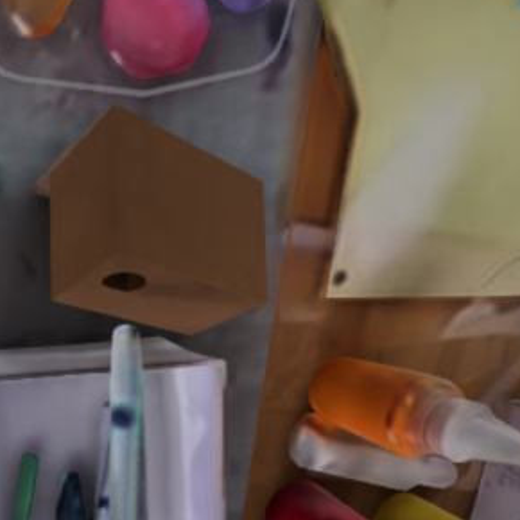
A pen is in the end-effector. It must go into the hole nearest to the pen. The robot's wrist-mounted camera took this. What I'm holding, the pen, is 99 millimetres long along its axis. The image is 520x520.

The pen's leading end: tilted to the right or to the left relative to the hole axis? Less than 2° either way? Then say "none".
none
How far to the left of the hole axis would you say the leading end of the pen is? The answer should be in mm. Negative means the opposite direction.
0
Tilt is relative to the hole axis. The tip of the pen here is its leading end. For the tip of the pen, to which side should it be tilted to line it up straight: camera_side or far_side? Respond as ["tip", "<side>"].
["tip", "camera_side"]
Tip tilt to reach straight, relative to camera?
15° toward the camera.
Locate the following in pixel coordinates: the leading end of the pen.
(125, 329)
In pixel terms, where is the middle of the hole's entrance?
(124, 282)
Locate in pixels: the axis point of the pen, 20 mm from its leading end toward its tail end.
(127, 400)
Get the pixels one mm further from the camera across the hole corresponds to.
1.7
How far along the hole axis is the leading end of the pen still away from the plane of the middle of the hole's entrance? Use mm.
12 mm
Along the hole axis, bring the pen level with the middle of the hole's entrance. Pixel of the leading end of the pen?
(124, 282)
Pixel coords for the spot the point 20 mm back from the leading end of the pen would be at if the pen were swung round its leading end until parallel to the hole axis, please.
(127, 408)
